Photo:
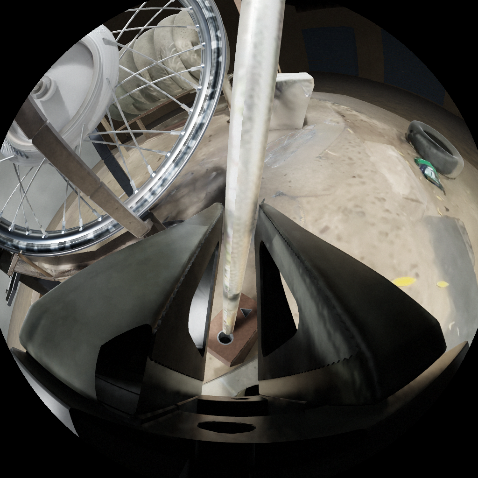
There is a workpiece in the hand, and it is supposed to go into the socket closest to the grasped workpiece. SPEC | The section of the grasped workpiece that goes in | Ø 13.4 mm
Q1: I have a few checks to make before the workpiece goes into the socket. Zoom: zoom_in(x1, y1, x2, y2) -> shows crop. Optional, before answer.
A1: zoom_in(180, 270, 280, 370)
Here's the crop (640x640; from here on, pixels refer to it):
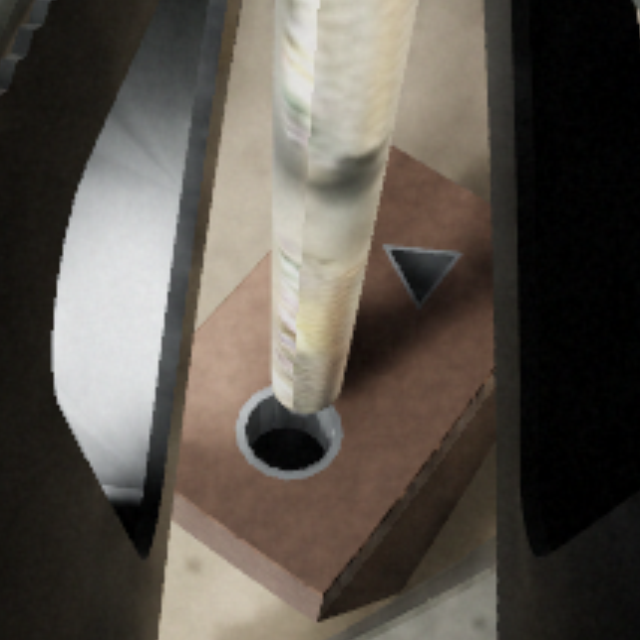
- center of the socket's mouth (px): (289, 431)
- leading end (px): (306, 381)
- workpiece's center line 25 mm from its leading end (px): (311, 342)
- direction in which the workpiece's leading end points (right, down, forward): [-0.09, 0.71, 0.70]
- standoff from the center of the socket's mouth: 0.6 mm
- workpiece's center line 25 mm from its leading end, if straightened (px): (311, 331)
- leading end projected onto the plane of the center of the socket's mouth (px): (306, 382)
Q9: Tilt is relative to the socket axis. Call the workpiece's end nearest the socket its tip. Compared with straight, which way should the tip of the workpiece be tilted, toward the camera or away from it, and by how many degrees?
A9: Toward the camera, 5°
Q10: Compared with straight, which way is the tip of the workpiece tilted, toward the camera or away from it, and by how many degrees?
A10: Away from the camera, 5°
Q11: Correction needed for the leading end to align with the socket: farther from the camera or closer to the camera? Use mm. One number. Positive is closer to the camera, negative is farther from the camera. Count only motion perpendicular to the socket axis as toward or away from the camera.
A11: 10.6
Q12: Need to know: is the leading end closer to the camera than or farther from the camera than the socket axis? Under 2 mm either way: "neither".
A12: farther
